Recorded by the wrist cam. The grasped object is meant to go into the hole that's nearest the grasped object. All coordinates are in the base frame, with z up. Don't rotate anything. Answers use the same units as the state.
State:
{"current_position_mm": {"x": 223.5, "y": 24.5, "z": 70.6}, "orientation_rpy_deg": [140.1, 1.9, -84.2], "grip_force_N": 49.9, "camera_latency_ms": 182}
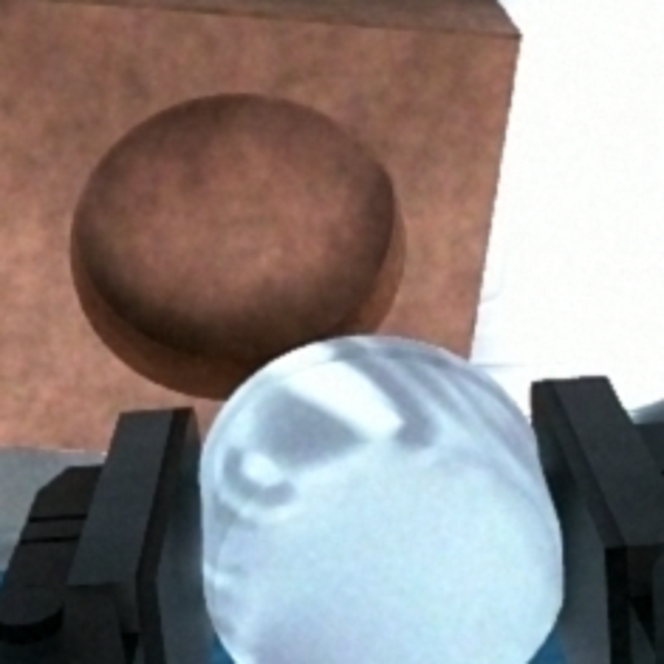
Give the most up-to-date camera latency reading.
182 ms
